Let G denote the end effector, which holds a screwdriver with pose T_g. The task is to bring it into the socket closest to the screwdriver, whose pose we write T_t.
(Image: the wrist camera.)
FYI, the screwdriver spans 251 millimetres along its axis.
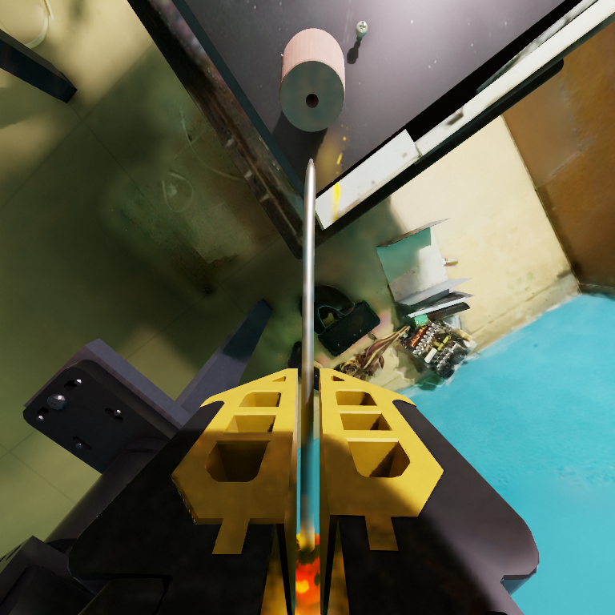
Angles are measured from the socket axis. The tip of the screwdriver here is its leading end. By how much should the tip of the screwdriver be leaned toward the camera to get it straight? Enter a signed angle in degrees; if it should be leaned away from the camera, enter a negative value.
-7°

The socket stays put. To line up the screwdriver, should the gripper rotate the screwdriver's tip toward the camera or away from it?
Rotate the tip 7° away from the camera.

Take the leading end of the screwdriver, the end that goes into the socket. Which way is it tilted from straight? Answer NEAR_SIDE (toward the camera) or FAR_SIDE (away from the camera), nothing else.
NEAR_SIDE
